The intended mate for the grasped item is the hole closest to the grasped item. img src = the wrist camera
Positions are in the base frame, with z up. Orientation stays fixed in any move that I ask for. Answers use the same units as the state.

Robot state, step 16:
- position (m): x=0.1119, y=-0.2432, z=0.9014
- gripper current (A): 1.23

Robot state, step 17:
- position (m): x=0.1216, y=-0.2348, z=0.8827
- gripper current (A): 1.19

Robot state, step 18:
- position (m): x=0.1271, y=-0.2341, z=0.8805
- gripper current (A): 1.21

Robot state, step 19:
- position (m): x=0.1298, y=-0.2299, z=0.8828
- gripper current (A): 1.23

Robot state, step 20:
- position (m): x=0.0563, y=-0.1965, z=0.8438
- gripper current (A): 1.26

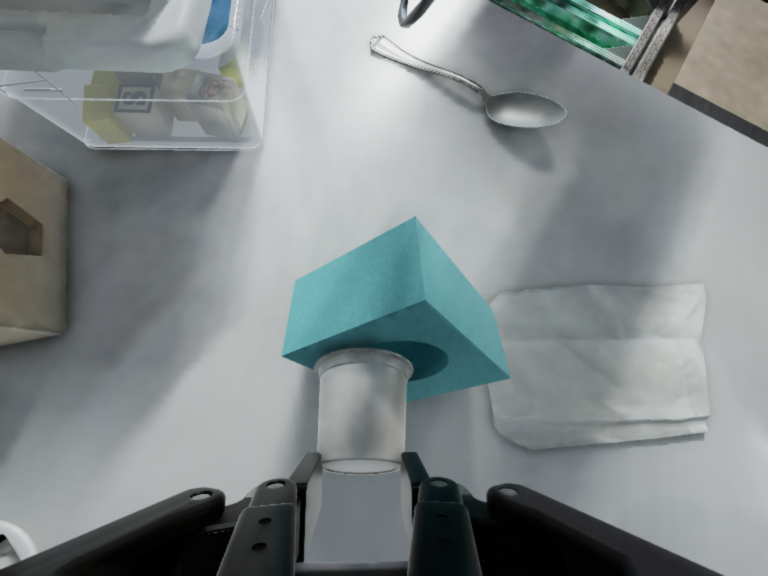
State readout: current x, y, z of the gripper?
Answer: x=0.0563, y=-0.1965, z=0.8438

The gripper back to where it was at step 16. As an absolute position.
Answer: x=0.1119, y=-0.2432, z=0.9014

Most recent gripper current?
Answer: 1.26 A
